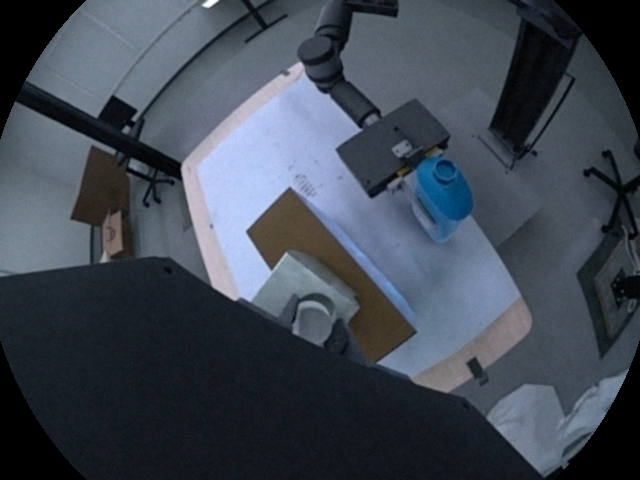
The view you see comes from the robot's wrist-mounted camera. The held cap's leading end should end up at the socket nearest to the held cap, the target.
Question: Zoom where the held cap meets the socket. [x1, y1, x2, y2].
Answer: [250, 260, 350, 360]
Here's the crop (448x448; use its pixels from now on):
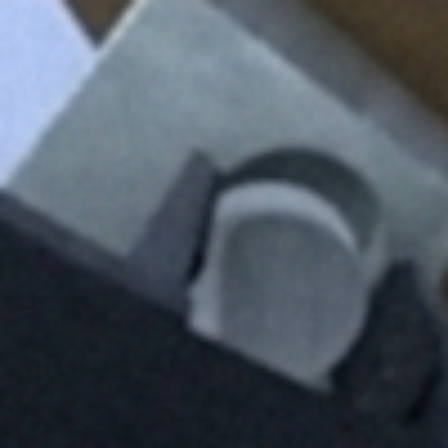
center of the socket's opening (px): [292, 237]
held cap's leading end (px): [269, 266]
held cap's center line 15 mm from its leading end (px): [268, 299]
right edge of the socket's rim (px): [386, 233]
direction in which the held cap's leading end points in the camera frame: [-0.03, -0.02, 1.00]
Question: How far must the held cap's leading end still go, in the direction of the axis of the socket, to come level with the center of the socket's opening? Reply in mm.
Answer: Can't tell exactly at this size: roughly 3 to 23 mm. A closer look would help.
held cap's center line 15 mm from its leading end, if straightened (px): [269, 298]
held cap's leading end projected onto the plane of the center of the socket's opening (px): [269, 252]
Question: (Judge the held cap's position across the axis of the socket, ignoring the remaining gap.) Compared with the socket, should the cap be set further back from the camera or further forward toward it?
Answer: Further forward
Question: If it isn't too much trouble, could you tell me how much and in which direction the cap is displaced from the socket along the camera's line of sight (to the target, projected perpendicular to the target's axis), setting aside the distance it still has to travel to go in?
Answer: 2.9 mm away from the camera
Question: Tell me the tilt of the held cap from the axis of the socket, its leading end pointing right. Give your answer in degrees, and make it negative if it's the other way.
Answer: 0.7
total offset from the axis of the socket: 5.3 mm
